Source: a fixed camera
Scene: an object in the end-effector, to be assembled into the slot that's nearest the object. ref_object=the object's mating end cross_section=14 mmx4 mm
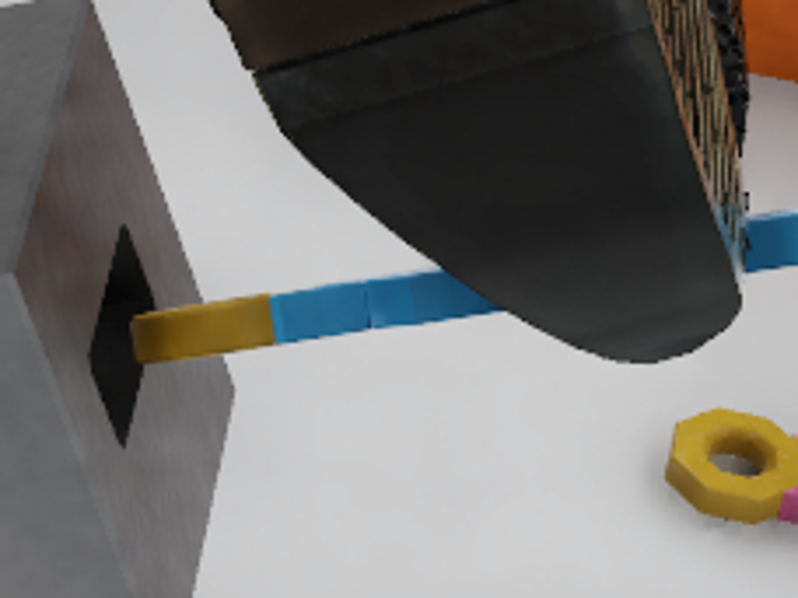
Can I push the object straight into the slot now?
No. Twist the object 33° counterclockwise, as seen from its tail end. Then guide it straight in.
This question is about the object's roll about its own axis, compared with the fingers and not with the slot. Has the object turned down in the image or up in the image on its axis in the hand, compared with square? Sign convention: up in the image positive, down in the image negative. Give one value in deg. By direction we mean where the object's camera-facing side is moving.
28
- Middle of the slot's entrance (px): (123, 334)
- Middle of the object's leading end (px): (142, 339)
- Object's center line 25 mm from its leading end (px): (442, 291)
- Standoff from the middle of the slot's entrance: 1.5 mm
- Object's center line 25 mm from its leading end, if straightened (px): (441, 290)
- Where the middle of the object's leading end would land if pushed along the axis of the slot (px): (124, 342)
